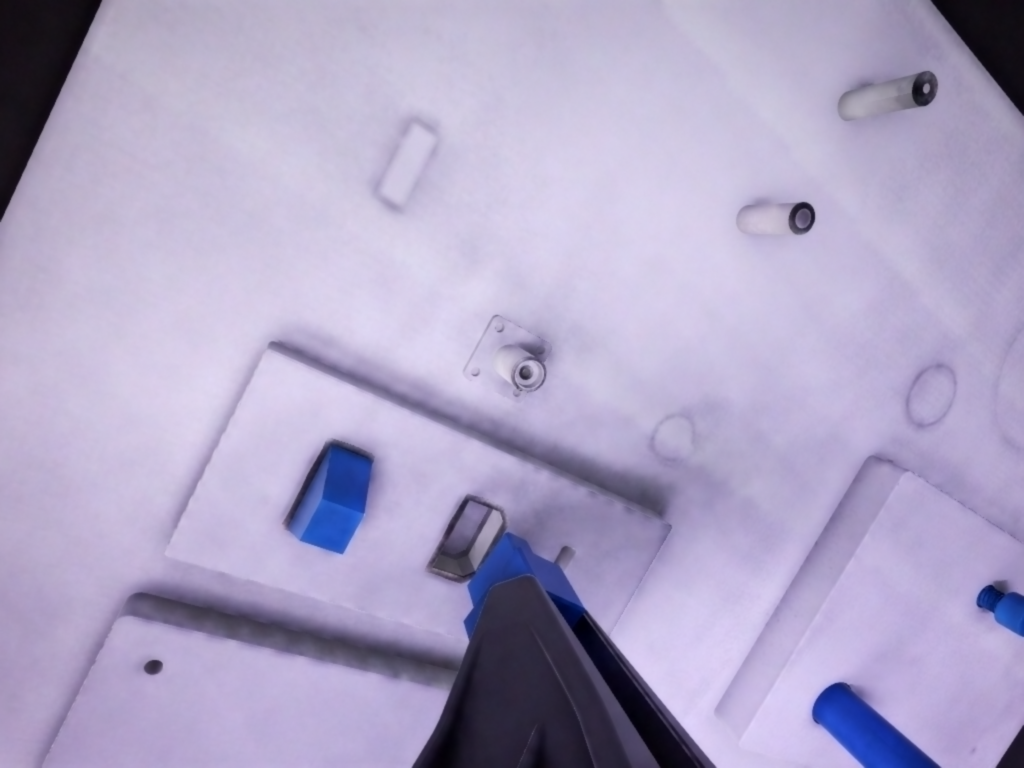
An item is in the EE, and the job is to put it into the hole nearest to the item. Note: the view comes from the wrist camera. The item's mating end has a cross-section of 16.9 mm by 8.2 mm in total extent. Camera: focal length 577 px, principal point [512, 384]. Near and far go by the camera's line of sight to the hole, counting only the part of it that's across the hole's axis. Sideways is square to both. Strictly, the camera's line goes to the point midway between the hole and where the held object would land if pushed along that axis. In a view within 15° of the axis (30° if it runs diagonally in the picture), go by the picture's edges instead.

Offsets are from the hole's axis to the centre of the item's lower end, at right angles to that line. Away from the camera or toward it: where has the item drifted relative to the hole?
Away from it
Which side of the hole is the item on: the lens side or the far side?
the far side
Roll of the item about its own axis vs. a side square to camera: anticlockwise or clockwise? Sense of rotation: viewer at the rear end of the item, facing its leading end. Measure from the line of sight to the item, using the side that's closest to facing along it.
anticlockwise
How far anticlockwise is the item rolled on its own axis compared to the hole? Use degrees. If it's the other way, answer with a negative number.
-5
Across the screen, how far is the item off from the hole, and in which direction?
3.5 mm to the right
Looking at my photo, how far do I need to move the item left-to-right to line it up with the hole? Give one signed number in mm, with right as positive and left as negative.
-3.5 mm
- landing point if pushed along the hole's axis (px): [486, 541]
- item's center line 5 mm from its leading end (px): [505, 578]
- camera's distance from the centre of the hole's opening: 15.0 cm
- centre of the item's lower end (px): [499, 565]
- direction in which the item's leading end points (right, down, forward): [-0.27, -0.30, 0.92]
